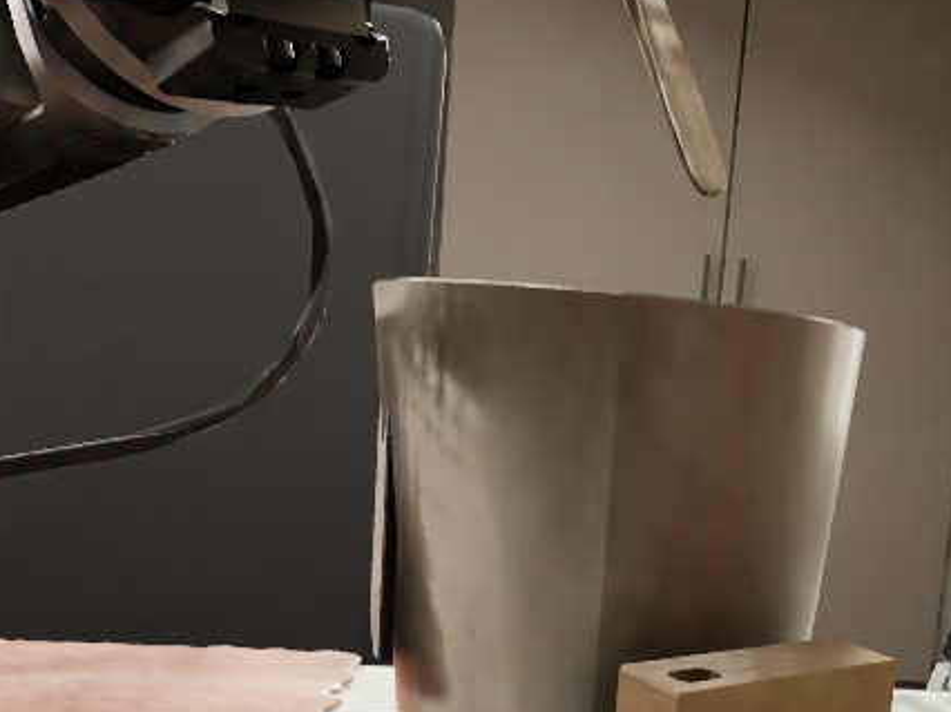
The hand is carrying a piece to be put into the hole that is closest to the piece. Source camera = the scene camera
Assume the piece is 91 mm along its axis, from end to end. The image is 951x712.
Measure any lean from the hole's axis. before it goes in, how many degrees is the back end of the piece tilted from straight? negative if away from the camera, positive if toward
-14°
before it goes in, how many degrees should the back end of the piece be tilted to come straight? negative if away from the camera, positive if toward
+14°
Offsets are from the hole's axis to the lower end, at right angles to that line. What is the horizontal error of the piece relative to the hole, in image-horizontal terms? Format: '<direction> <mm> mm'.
left 4 mm
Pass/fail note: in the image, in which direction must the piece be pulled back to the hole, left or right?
Right
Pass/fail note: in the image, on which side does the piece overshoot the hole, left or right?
Left
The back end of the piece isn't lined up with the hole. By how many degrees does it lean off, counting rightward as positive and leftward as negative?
-24°
